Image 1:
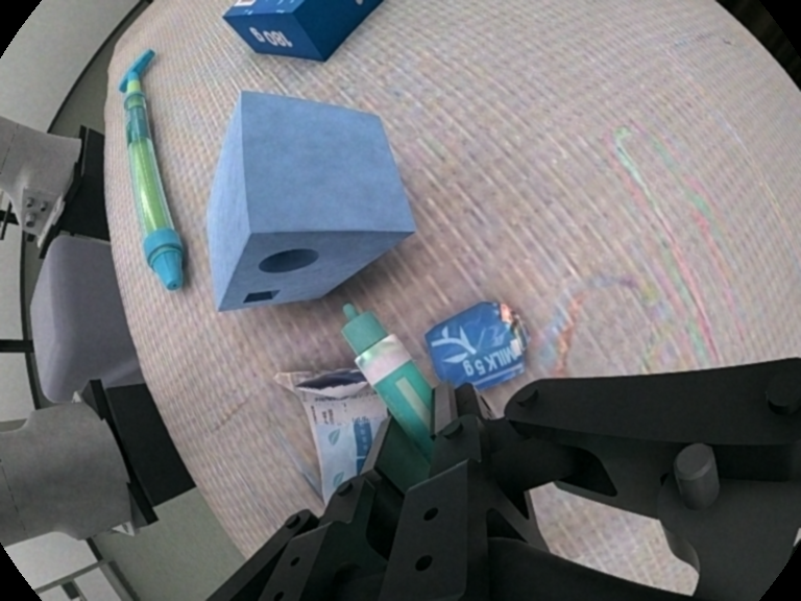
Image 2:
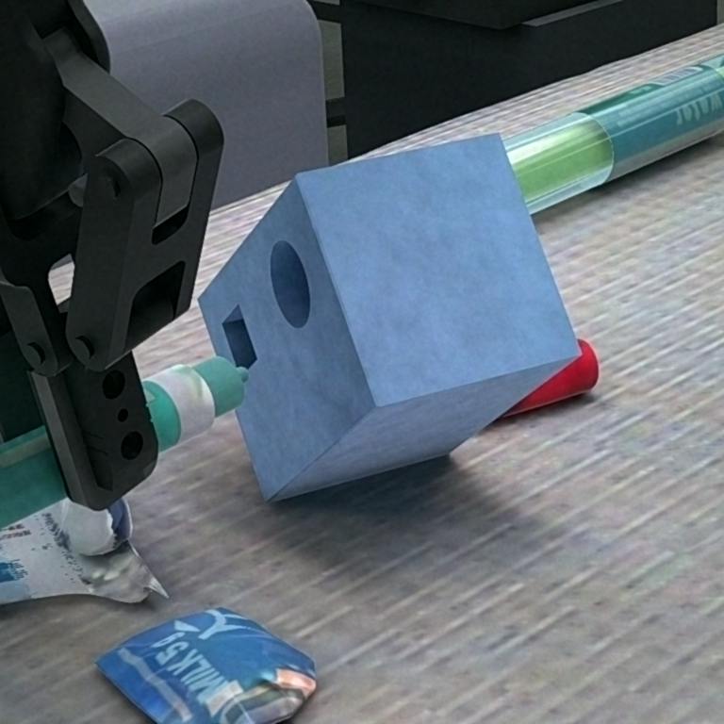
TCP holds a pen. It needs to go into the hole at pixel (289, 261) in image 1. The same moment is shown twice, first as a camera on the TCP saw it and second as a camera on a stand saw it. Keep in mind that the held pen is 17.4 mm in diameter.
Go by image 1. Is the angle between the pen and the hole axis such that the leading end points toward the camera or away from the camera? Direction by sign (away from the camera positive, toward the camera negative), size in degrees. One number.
8
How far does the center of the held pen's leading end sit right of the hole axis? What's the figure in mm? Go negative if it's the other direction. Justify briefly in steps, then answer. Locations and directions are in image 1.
Leading end at (345, 304), hole at (289, 261)
Gap along the axis ≈ 18.0 mm
Pushed straight in, it lands at (334, 259)
Its miss has a component of 45.1 px right
Scale that way ≈ 2.72 px/mm
Offset = 45.1 / 2.72 = 16.6 mm
Answer: 16.6
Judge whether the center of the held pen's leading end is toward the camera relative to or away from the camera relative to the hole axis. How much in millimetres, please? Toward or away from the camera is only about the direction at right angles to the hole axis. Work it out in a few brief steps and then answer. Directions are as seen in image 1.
Image 1: leading end at (345, 304), hole at (289, 261)
Image 2: leading end at (246, 372), hole at (289, 284)
Let g be the gap along the axis, d the offset away from image 1's camera, and s the offset to the right in image 1
s ≈ 16.6 mm
In image 1 it looks 19.5 mm out along the axis: 0.94 g + 0.33 d - 0.02 s = 19.5
In image 2 it looks 18.3 mm across the axis (down is positive): 0.67 d + 0.74 s = 18.3
Solving: g = 17.9 mm, d = 9.0 mm
Answer: away, 9.0 mm
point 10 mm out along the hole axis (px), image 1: (294, 288)
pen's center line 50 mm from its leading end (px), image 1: (424, 417)
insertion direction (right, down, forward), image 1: [-0.27, -0.95, 0.13]
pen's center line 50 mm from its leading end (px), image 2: (90, 445)
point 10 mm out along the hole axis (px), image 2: (253, 292)
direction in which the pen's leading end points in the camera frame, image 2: [0.67, -0.32, 0.67]
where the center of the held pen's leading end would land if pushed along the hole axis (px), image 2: (313, 356)
